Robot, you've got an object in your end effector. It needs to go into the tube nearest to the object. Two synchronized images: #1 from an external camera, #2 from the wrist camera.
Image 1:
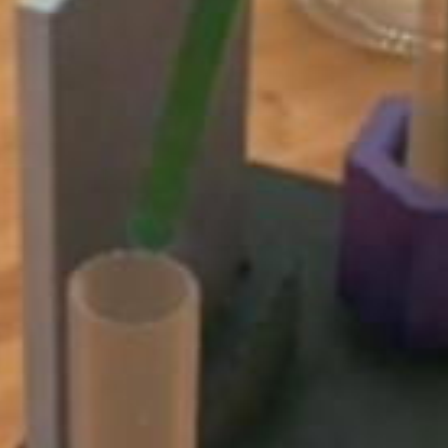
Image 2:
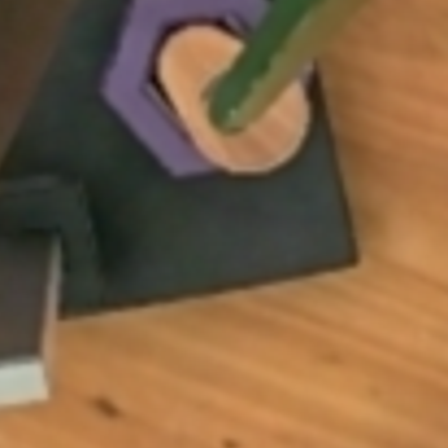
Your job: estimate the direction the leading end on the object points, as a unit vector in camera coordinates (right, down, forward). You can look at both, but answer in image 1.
[-0.28, 0.57, 0.77]
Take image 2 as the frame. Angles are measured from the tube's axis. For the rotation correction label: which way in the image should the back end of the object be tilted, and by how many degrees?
Left, 2°
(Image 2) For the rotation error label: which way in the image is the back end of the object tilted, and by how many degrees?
Right, 2°
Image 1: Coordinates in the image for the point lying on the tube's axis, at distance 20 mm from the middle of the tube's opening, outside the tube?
(134, 118)
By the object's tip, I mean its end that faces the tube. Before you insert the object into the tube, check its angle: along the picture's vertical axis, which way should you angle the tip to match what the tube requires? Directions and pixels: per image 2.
Up
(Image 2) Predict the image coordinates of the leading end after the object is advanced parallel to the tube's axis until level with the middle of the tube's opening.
(223, 113)
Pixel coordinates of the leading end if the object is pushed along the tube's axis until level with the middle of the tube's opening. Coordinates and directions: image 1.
(147, 275)
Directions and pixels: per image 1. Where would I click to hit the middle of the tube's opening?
(133, 288)
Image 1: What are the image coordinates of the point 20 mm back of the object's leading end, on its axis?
(190, 100)
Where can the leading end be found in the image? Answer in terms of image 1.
(148, 245)
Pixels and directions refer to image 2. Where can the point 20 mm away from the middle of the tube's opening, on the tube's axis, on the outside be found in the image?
(268, 133)
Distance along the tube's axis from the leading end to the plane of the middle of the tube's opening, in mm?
3.7 mm
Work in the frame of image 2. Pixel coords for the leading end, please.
(226, 116)
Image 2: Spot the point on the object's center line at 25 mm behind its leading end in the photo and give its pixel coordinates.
(258, 75)
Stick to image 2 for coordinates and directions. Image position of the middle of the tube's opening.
(247, 113)
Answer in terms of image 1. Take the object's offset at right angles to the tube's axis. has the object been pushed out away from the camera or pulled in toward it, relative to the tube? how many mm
pushed out away from the camera, 2.1 mm
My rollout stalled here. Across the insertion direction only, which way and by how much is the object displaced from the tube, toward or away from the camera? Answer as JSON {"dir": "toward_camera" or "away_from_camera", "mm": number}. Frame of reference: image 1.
{"dir": "away_from_camera", "mm": 2.1}
